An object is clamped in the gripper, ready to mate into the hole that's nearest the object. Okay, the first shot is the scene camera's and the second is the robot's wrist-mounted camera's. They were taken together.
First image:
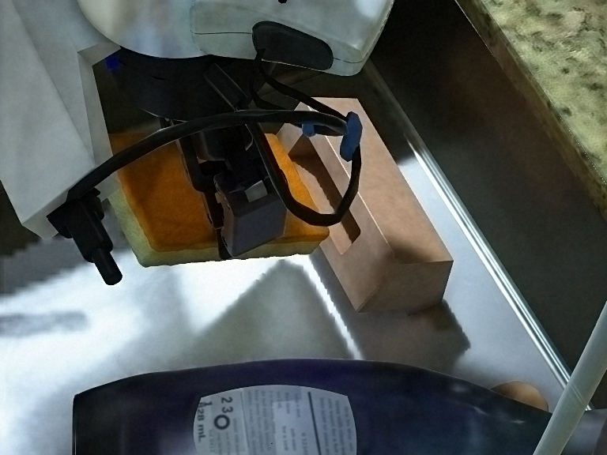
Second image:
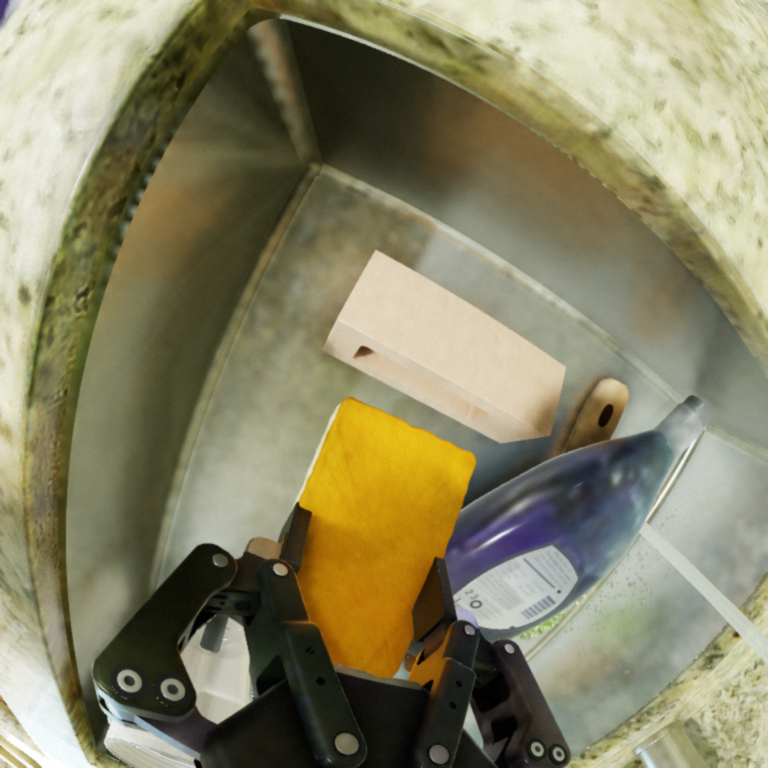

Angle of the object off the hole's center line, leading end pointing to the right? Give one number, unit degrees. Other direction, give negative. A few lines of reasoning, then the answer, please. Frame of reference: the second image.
Leading end at (410, 427)
50 mm back along its center line: (371, 529)
If it were straight, that would be at (367, 528)
The difference has a component of 3.6 px to the right
At about 2.27 px/mm, that's 3.6 / 2.27 = 1.6 mm
Its back end leans asin(1.6 / 50) = 2° that way, so its leading end points to the left
So: -2
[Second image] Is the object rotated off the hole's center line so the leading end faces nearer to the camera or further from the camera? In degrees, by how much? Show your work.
If it were straight, the object would be seen about 76° from end-on
It's seen about 75° from end-on
Its back end leans 76 - 75 = 1° nearer to the camera, so its leading end points further from the camera
So: further, 1°
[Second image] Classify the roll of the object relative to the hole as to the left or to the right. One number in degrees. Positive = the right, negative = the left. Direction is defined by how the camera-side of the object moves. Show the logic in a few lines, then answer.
Across its leading end, its midline runs from (345, 396) to (467, 454)
Matched to the hole, that would run from (345, 397) to (468, 454)
So it's rolled about 2° to the right
So: 2
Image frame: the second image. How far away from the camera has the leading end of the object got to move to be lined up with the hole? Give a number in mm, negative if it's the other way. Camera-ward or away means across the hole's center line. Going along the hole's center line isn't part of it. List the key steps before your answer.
The second image: leading end at (410, 427), hole at (421, 386)
The first image: leading end at (296, 193), hole at (322, 192)
Let g be the gap along the axis, d the offset away from the second image's camera, and s the offset to the right in the second image
s ≈ 2.5 mm
In the second image it looks 19.9 mm out along the axis: 0.93 g + 0.36 d = 19.9
In the first image it looks -0.3 mm across the axis (down is positive): 0.82 d + 0.57 s = -0.3
Solving: g = 22.2 mm, d = -2.1 mm
So: 2.1
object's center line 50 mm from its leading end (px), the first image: (224, 195)
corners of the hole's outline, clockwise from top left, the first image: (304, 130), (362, 231), (341, 256), (285, 156)
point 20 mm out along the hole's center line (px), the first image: (295, 193)
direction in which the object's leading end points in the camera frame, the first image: [0.73, -0.04, 0.68]
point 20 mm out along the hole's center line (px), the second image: (406, 422)
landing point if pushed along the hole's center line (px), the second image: (426, 386)
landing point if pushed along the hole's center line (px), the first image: (326, 192)
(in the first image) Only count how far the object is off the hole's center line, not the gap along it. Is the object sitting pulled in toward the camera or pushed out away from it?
Pulled in toward the camera, 3.2 mm.
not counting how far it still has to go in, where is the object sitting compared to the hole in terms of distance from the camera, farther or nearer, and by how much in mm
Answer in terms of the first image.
nearer, 3.2 mm
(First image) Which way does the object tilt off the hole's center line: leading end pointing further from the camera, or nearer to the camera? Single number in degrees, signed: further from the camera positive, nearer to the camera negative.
2
